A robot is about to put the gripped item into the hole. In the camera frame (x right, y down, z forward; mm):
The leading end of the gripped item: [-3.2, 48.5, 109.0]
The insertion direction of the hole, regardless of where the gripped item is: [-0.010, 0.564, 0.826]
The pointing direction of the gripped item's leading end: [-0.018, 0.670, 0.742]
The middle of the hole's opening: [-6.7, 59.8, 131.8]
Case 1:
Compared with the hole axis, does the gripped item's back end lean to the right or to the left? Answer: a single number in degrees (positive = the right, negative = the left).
0
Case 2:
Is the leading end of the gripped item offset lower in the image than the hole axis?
Yes
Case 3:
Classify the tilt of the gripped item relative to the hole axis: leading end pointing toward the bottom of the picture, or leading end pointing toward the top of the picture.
Down
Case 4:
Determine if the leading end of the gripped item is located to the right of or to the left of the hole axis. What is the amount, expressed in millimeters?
3.3 mm right
